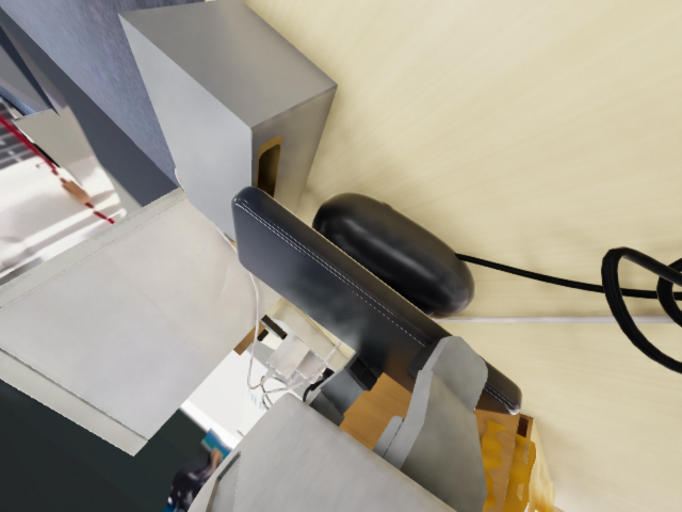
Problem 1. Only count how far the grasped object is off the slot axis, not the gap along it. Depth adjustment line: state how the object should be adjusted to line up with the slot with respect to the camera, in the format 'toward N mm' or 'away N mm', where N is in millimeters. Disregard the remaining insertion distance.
away 5.9 mm
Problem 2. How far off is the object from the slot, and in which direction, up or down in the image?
19.4 mm down
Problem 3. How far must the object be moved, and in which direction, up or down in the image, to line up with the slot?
19.4 mm up
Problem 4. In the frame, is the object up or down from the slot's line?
It's down from the line in the frame.
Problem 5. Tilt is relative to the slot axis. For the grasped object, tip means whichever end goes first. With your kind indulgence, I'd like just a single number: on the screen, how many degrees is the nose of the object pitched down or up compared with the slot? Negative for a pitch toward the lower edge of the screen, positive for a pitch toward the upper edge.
-4°
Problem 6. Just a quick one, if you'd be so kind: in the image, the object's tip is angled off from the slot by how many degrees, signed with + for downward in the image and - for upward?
+4°
